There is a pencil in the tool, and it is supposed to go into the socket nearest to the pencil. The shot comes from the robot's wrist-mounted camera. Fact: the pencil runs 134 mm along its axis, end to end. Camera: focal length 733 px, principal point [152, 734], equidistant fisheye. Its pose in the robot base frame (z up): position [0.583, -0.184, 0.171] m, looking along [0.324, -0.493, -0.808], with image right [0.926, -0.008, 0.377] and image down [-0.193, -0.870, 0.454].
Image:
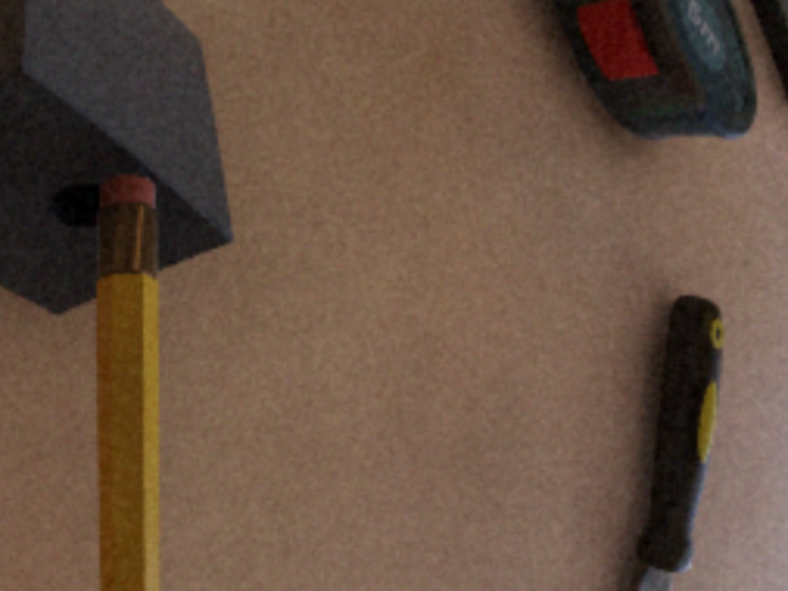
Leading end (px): [127, 183]
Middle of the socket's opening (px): [86, 205]
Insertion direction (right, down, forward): [-0.07, -1.00, -0.02]
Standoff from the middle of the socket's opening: 4 mm
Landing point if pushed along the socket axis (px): [125, 162]
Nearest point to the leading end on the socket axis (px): [87, 227]

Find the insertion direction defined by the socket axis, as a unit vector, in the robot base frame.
[0.12, 0.88, -0.46]

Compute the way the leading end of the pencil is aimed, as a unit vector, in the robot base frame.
[0.06, 0.99, -0.13]

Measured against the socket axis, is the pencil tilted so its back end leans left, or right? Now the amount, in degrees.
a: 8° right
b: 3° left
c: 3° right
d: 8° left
b

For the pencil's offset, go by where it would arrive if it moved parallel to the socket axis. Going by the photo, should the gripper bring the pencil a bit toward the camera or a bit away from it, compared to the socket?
A bit away from the camera, 9 mm.

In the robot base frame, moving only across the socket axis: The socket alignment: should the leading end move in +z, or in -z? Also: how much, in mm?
10 mm -z

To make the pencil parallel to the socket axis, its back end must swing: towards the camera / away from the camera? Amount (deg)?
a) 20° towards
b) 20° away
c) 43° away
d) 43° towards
a

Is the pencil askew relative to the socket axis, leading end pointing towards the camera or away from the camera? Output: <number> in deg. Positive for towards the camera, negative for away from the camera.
20

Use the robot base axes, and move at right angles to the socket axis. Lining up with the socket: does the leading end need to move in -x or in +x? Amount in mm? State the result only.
2 mm -x
